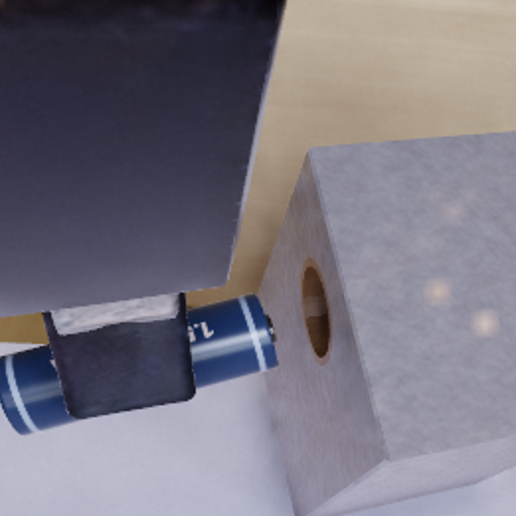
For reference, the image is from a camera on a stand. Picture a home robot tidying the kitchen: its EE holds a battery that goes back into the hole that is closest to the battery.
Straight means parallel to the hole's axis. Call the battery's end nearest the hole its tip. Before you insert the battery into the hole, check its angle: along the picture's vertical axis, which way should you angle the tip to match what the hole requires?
Down
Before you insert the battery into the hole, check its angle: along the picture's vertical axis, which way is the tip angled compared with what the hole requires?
Up
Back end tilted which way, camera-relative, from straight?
Away from the camera.
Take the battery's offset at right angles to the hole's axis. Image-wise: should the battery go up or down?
Up
